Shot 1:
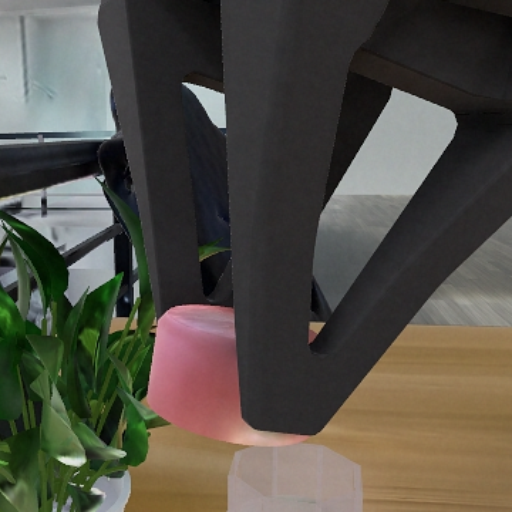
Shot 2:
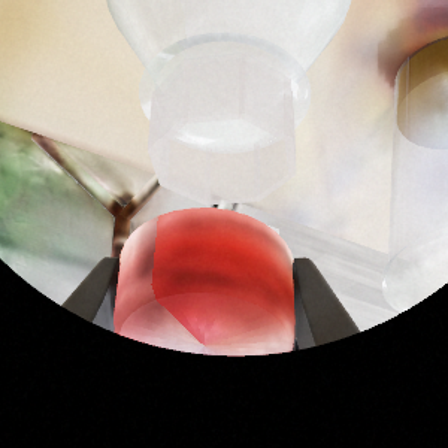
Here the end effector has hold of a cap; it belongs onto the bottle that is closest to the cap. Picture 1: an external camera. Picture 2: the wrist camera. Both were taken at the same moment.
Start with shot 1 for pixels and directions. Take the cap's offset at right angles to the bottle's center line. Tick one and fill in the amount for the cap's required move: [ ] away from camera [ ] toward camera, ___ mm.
Away from camera, 5 mm
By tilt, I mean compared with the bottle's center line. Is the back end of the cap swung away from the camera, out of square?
Yes
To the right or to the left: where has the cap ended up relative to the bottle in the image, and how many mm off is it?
To the left, 13 mm
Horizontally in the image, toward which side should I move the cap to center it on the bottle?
The right.
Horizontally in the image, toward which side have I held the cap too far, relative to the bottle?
The left.
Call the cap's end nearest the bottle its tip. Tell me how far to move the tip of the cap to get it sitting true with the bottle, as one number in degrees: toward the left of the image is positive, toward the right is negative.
-9.0°
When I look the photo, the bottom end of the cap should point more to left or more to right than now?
right
